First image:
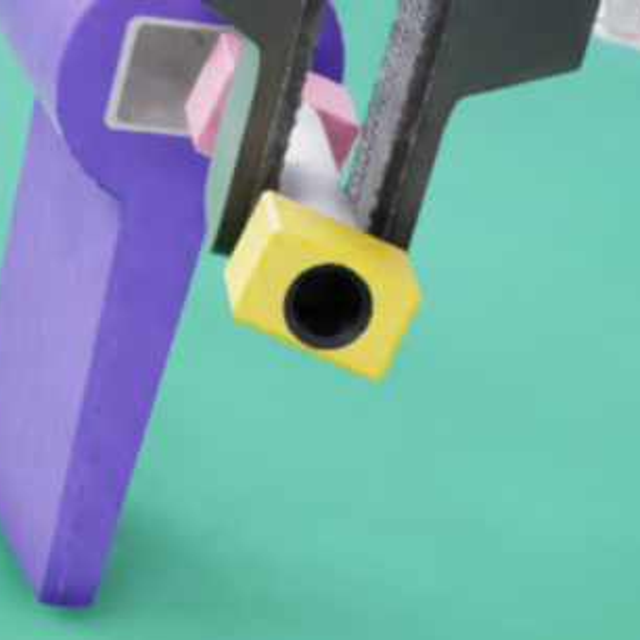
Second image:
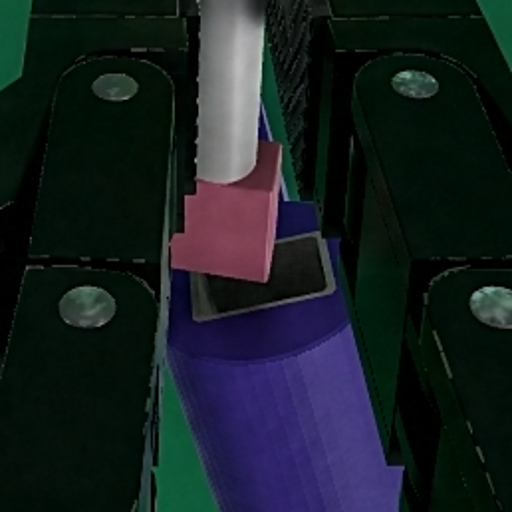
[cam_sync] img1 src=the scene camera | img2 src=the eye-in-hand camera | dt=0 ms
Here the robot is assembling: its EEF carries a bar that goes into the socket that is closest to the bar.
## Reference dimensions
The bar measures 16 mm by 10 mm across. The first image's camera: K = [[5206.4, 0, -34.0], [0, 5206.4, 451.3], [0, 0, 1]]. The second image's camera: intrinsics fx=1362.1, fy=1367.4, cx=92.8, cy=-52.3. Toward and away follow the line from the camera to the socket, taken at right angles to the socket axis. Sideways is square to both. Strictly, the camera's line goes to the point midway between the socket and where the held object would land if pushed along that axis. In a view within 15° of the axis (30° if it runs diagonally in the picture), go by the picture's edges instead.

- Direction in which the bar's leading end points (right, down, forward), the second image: [0.02, 0.82, 0.57]
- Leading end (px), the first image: (266, 99)
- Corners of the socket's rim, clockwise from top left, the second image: (196, 261), (316, 234), (327, 290), (201, 317)

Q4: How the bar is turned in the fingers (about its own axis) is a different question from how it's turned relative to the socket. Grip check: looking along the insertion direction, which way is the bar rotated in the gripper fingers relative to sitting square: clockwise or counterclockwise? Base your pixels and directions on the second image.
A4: Clockwise

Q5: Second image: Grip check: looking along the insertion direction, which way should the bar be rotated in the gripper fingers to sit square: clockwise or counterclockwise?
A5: Counterclockwise

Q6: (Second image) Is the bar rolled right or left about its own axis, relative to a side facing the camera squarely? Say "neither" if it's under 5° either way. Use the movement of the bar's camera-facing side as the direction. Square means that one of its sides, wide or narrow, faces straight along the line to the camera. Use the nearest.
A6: Left
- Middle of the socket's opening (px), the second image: (259, 275)
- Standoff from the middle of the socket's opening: 7.6 mm
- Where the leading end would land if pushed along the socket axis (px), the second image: (228, 290)

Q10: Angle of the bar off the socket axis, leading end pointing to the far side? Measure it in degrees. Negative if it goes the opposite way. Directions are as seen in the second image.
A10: 11

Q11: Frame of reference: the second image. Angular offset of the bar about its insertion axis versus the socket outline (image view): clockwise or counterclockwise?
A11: clockwise
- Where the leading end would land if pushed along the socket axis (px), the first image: (247, 70)

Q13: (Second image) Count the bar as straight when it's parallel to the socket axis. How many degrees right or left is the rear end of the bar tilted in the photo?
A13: 14° right.

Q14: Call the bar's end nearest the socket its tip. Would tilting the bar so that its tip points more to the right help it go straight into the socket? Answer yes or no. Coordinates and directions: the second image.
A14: yes
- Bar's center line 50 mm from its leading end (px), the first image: (301, 216)
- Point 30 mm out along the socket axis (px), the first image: (279, 197)
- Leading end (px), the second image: (215, 250)

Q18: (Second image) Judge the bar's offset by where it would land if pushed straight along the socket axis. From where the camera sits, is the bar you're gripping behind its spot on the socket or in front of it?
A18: In front

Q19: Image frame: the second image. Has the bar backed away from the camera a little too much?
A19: No
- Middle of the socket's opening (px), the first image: (202, 80)
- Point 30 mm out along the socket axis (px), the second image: (209, 106)
